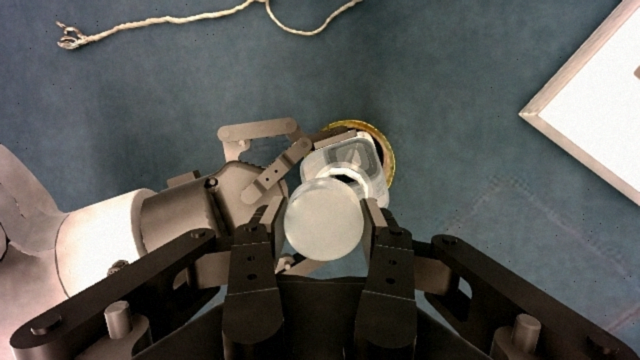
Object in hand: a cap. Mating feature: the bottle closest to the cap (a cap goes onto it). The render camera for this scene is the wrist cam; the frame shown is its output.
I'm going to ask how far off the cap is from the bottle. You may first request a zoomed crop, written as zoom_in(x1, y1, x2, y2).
zoom_in(250, 120, 390, 260)
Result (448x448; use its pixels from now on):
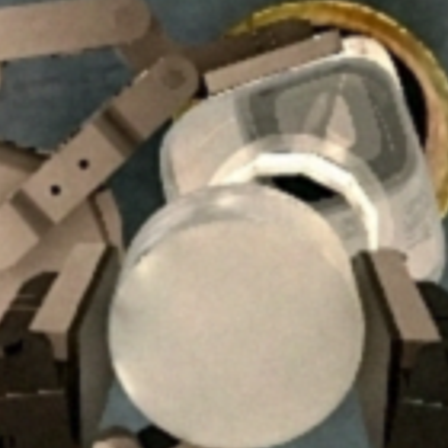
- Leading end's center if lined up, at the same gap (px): (278, 276)
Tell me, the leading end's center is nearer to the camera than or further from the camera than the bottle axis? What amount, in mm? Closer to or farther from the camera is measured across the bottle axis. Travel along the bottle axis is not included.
6.0 mm further
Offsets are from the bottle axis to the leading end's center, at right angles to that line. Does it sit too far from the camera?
Yes.
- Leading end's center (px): (236, 295)
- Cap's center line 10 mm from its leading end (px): (235, 319)
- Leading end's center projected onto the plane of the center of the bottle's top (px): (245, 275)
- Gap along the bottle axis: 11.9 mm
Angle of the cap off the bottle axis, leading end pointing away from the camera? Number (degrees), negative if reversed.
-2
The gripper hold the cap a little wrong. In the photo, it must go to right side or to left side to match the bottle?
Right side
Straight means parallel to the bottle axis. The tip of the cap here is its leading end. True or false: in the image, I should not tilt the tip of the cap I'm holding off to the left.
True
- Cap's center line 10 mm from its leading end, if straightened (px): (228, 314)
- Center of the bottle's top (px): (284, 257)
